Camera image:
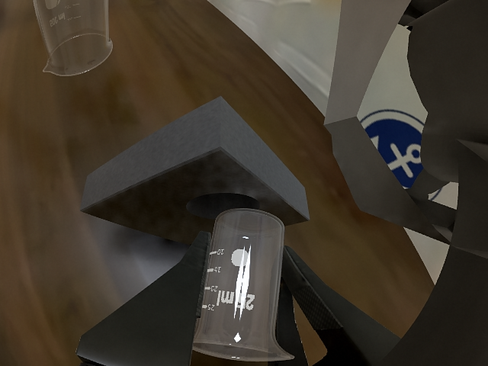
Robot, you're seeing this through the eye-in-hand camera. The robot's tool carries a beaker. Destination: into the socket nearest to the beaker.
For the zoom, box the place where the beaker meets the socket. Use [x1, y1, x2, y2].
[100, 86, 380, 366]
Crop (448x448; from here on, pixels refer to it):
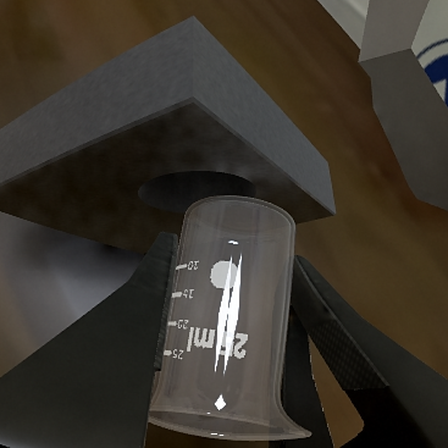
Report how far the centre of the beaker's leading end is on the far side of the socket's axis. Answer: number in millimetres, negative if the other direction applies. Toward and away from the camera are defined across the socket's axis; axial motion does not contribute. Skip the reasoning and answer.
4.4
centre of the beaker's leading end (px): (241, 215)
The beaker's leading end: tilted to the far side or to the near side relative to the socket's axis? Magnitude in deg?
far side, 4.5°
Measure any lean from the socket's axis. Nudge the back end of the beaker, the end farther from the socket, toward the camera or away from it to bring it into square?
Away from it
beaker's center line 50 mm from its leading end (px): (216, 390)
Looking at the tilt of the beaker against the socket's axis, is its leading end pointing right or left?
right
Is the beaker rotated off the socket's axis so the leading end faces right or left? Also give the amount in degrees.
right, 10.7°
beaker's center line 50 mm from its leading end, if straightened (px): (252, 390)
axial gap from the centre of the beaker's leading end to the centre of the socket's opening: 5.2 mm
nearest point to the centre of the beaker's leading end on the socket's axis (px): (197, 212)
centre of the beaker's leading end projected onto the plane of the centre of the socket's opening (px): (240, 198)
